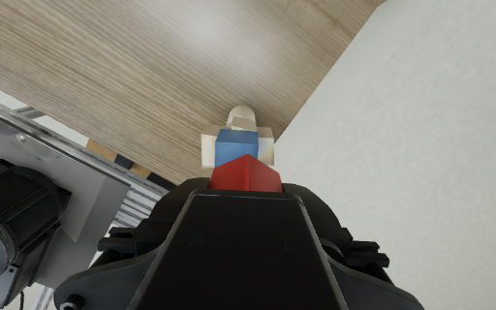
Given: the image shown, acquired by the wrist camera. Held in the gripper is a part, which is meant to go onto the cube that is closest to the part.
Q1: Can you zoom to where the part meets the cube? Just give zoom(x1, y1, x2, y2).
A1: zoom(170, 120, 280, 230)
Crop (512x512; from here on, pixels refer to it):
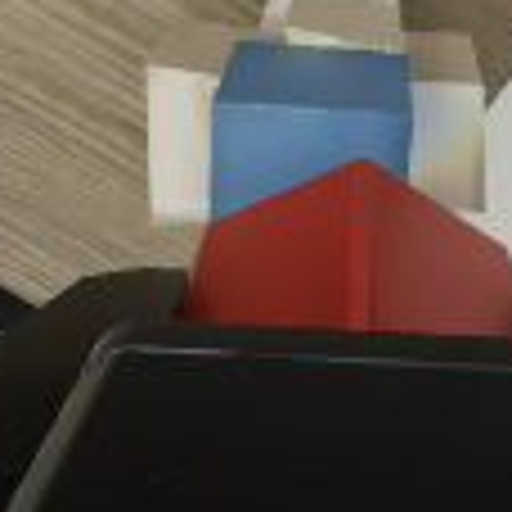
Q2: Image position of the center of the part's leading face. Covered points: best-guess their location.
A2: [350, 313]
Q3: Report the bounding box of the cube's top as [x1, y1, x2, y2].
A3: [205, 98, 415, 298]
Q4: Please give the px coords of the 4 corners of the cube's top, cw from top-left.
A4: [208, 98], [415, 114], [396, 298], [205, 284]
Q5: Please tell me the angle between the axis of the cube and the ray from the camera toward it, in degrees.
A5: 26
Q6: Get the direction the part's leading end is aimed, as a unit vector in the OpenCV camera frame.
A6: [0.01, -0.39, 0.92]
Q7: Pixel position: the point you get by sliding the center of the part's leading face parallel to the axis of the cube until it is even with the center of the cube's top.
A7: [353, 227]
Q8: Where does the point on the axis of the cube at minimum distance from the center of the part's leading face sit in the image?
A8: [295, 285]
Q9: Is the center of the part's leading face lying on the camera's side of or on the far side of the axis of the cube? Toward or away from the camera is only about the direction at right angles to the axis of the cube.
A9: Far side
